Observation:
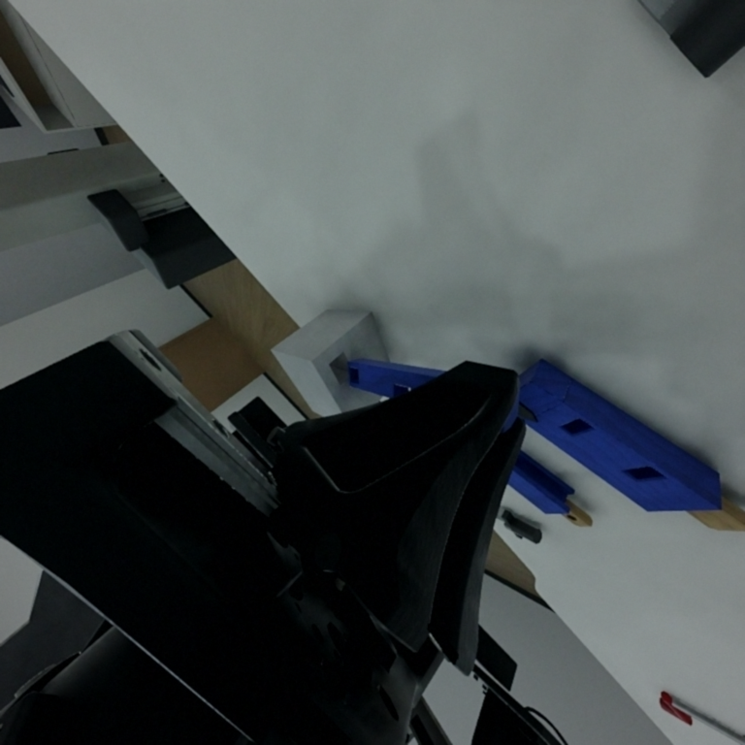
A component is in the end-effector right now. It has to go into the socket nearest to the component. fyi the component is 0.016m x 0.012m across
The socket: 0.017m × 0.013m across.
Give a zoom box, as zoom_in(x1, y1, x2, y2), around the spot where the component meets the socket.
zoom_in(300, 310, 440, 450)
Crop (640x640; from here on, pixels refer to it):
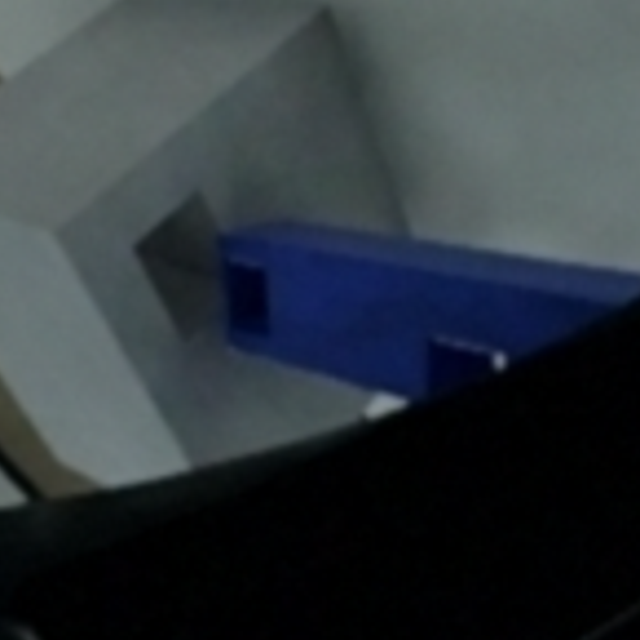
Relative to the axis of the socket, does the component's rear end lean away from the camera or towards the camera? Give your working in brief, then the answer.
If it were straight, the component would be seen about 44° from end-on
It's seen about 38° from end-on
Its rear end leans 44 - 38 = 6° towards the camera, so its leading end points away from the camera
Answer: towards
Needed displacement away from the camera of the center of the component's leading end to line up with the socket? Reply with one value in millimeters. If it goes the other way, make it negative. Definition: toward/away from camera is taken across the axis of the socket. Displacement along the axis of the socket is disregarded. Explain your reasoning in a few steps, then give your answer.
Leading end at [256, 282], socket at [191, 266]
Gap along the axis ≈ 3.8 mm
Pushed straight in, it lands at [237, 277]
Its miss has a component of 47.2 px away from the camera
Scale that way ≈ 5.41 px/mm
Offset = 47.2 / 5.41 = 8.7 mm
Answer: -8.7
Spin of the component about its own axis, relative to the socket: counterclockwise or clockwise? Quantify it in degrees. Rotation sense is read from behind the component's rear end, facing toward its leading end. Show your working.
Across its leading end, its midline runs from [251, 224] to [260, 338]
Matched to the socket, that would run from [230, 235] to [280, 326]
So it's rolled about 27° clockwise
Answer: clockwise, 27°
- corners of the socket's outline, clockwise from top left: [131, 247], [199, 187], [246, 284], [184, 344]
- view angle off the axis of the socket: 41°
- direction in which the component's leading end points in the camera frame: [-0.65, -0.14, 0.75]
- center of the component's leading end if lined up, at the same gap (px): [209, 272]
